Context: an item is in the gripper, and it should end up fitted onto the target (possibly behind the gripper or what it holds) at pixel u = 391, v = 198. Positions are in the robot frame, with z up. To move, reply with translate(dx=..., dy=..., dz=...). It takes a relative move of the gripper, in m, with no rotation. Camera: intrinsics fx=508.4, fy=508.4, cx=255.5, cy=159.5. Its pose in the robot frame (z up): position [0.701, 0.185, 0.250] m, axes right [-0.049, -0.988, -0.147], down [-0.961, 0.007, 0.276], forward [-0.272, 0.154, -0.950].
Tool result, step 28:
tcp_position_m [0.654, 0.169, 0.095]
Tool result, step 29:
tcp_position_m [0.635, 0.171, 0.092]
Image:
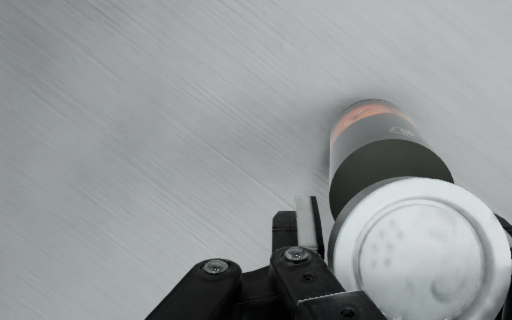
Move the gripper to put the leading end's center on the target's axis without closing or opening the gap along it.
translate(dx=0.001, dy=0.000, dz=0.000)

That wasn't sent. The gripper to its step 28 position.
translate(dx=0.019, dy=-0.002, dz=0.003)

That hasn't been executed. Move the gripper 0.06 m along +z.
translate(dx=0.000, dy=0.000, dz=0.060)
